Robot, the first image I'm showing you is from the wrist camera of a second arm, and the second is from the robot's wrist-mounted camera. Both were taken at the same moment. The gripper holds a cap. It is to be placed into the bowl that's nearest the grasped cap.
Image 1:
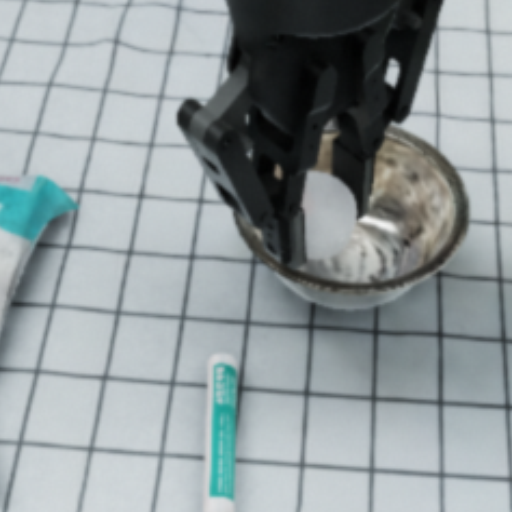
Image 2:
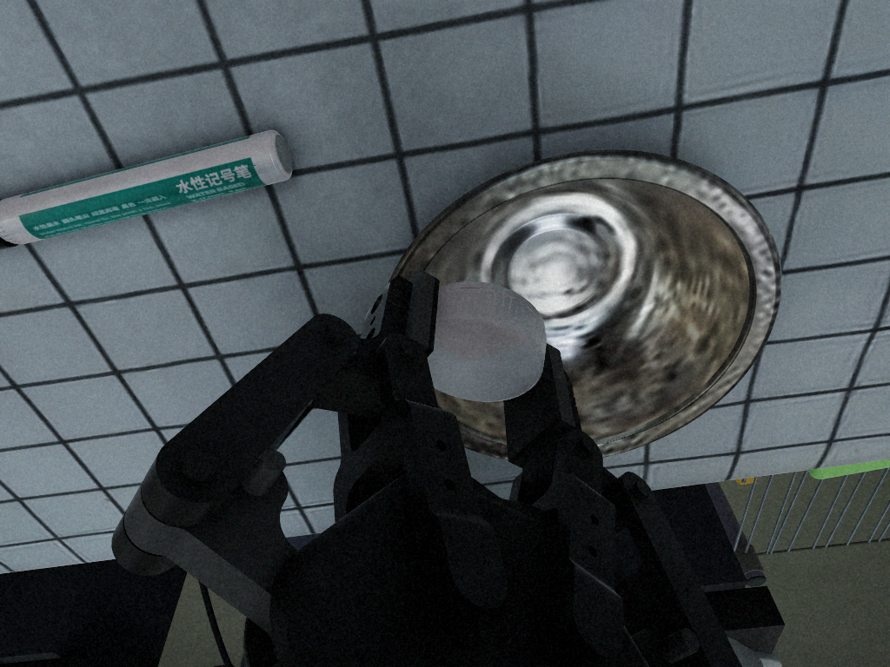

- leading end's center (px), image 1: (314, 224)
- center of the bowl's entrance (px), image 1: (352, 201)
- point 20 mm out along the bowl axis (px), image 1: (355, 169)
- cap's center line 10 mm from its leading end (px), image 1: (317, 212)
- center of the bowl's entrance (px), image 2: (572, 342)
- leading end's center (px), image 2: (480, 327)
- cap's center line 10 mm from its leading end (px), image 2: (475, 352)
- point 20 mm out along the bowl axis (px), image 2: (585, 382)
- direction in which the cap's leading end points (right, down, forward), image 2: [0.18, -0.75, 0.64]
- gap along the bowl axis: 10 mm
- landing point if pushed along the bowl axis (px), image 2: (477, 308)
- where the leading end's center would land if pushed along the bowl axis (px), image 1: (313, 239)

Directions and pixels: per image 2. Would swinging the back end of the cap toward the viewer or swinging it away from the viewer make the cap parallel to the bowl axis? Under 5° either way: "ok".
toward

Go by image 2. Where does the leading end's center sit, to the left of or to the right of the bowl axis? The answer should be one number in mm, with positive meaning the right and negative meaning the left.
-28

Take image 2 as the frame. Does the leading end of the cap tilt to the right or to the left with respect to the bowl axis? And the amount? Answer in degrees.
15° right

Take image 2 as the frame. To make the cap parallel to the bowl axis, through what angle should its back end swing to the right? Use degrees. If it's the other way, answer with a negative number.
15

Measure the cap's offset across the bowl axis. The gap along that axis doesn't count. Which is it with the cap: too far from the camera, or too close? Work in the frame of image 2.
Too close to the camera, 23 mm.

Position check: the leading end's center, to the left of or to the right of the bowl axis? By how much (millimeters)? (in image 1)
20 mm left

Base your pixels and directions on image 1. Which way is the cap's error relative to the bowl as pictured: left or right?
Left

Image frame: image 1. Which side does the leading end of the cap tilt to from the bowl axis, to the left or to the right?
left
